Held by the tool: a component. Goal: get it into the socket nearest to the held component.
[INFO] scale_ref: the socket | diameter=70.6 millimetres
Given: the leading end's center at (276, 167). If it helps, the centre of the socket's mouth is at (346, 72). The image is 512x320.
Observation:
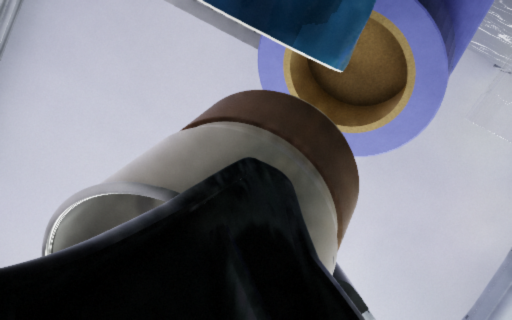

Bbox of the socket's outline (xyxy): [290, 12, 407, 126]
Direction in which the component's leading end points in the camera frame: [0.38, -0.44, 0.81]
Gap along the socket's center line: 132.5 mm
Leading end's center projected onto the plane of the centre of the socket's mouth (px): (355, 58)

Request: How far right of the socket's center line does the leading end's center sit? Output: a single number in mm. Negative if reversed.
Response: 4.7

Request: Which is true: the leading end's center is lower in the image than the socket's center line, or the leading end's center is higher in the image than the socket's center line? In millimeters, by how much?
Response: 9.3 mm higher

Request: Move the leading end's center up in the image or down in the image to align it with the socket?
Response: Down
